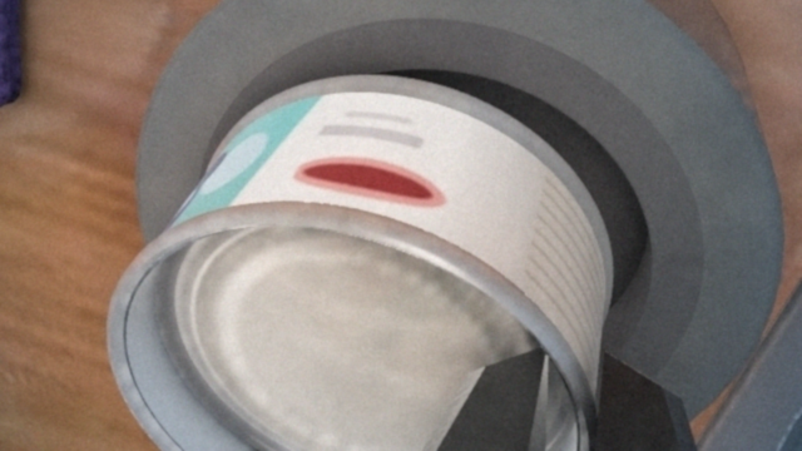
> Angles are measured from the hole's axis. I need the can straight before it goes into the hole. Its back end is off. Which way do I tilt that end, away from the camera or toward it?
Toward the camera.
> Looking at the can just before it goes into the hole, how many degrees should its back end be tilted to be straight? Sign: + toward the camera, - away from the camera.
+5°
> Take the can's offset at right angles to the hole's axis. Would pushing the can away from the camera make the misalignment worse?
No
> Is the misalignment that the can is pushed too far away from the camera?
No
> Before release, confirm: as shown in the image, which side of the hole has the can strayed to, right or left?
Left
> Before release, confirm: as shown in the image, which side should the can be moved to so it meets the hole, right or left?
Right
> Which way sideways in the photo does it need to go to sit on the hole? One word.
right
